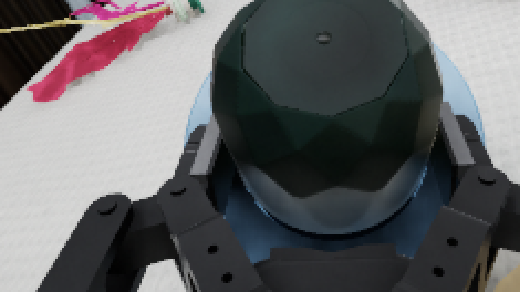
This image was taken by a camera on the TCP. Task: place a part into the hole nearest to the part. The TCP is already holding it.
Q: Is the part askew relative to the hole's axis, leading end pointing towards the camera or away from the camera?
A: Towards
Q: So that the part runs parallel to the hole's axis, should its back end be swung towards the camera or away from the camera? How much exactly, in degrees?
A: 5.9 degrees towards
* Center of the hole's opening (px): (332, 134)
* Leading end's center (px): (331, 130)
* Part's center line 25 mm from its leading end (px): (328, 102)
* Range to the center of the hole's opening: 19.3 cm
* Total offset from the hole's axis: 0.8 mm
